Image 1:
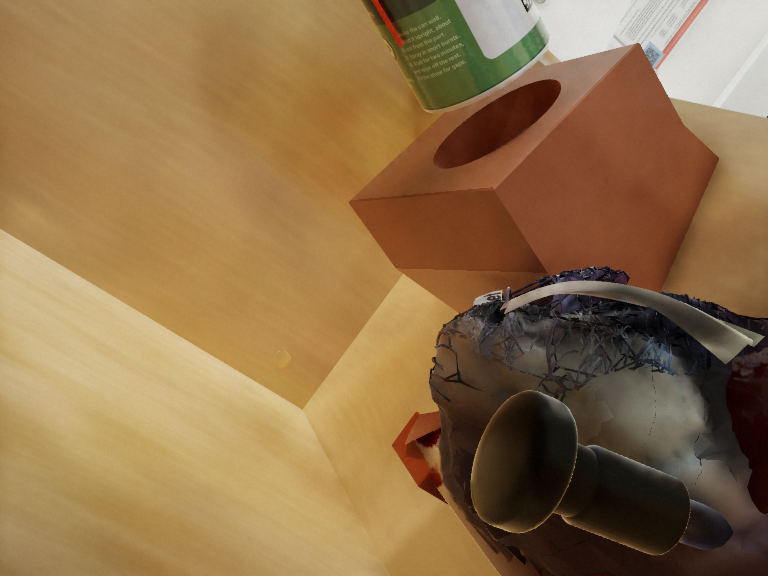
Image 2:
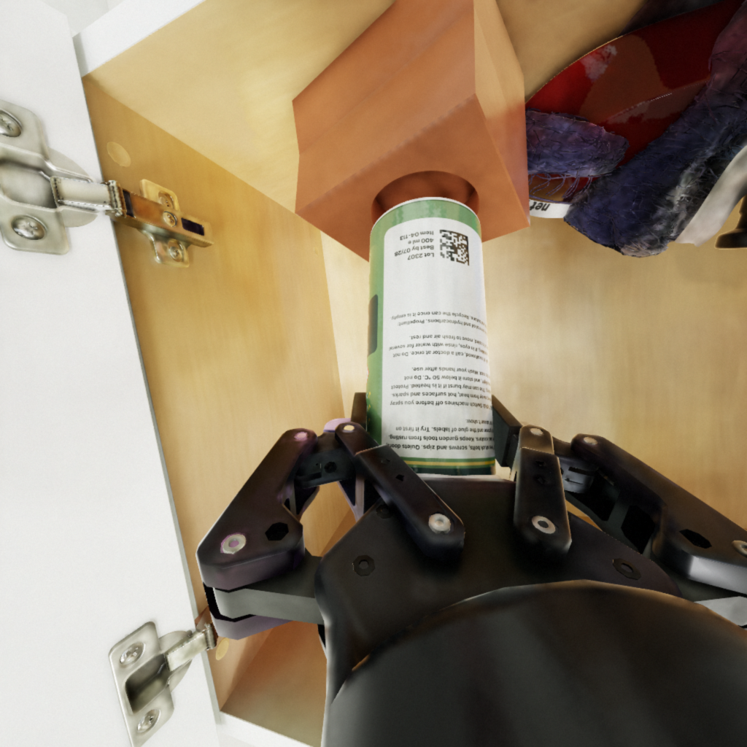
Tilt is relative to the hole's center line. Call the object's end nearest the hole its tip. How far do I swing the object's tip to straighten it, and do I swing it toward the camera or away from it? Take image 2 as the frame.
3°, toward the camera
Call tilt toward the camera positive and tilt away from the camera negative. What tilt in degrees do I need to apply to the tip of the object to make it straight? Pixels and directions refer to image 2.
+3°
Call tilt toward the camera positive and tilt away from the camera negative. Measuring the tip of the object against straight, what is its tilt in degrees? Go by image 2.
-3°
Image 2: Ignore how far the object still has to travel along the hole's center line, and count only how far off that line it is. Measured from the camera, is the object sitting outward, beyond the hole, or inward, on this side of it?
Inward
